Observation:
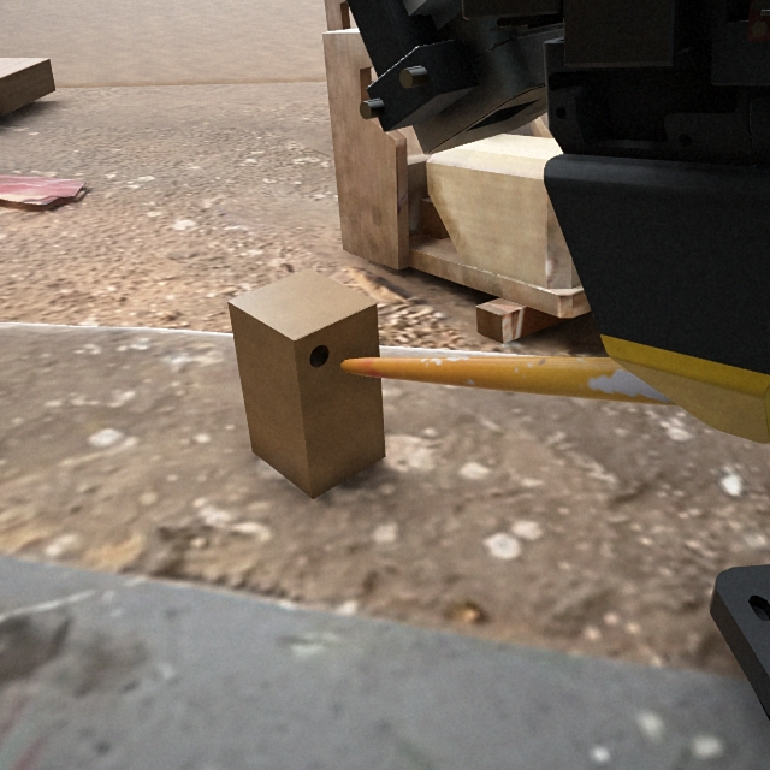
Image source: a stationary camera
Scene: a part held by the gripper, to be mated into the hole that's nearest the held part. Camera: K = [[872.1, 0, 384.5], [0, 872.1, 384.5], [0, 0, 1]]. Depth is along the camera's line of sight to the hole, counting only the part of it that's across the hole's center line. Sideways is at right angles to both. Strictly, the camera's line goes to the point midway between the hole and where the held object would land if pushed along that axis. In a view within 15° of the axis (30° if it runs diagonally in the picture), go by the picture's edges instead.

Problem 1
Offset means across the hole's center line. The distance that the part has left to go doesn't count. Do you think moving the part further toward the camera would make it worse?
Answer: No

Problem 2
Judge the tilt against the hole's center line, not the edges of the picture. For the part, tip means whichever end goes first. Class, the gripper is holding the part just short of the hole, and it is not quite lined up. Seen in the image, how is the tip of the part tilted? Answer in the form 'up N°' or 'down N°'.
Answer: down 16°

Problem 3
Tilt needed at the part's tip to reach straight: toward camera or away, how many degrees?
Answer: Toward, 14°
